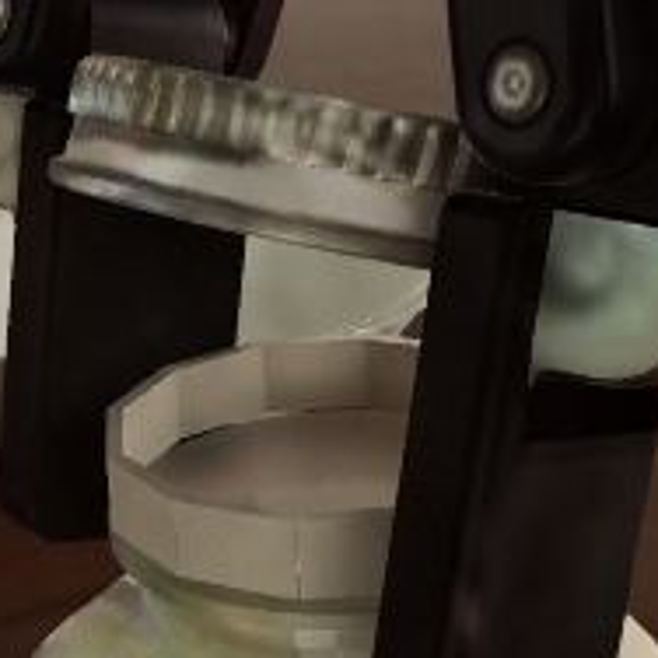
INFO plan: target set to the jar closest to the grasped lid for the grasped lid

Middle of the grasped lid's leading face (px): [327, 233]
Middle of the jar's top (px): [335, 415]
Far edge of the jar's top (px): [332, 333]
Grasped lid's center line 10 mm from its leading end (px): [353, 106]
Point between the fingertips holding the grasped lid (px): [274, 626]
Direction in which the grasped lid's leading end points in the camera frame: [-0.19, 0.97, 0.17]
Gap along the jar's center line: 15.5 mm
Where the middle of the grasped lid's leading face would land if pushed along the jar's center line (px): [333, 415]
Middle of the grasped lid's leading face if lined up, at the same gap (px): [329, 233]
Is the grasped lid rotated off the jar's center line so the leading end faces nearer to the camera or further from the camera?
Nearer
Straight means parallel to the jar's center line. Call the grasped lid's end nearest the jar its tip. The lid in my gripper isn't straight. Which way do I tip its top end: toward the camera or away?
Toward the camera.
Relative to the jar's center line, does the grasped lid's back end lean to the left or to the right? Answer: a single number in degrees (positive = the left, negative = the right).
-13
